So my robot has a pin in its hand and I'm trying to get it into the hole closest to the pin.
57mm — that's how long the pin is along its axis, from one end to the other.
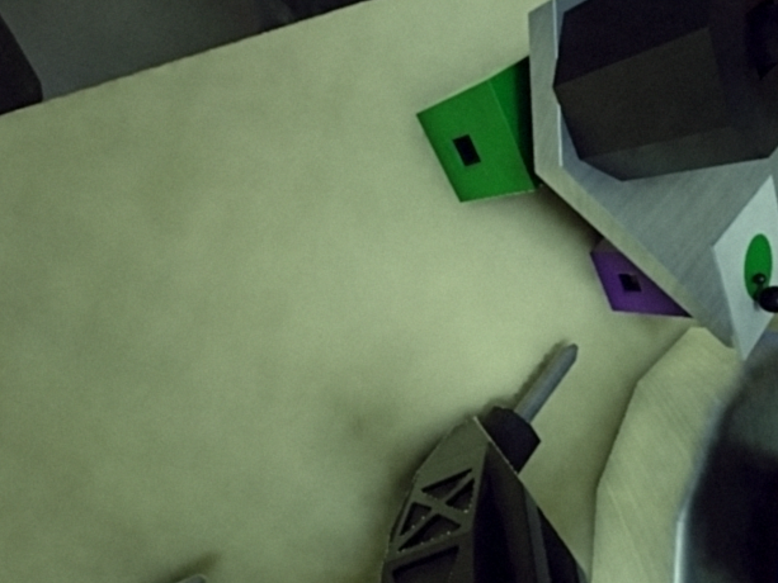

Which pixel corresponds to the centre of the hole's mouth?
(629, 283)

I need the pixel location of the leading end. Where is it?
(575, 345)

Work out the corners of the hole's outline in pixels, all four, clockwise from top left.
(616, 275), (635, 274), (642, 292), (623, 292)

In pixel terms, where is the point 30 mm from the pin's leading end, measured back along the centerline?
(514, 428)

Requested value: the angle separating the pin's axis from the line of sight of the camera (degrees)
56.8 degrees

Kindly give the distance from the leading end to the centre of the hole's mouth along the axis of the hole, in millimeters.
25.4 mm

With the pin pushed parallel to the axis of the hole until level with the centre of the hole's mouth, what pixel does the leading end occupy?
(623, 292)

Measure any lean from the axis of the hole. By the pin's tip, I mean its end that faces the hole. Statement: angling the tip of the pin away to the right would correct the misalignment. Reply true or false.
true

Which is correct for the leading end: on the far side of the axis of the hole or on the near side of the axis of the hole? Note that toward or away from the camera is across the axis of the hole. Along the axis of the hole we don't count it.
Far side

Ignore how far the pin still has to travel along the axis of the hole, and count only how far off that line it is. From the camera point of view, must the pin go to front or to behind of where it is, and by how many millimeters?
To front, 4.2 mm
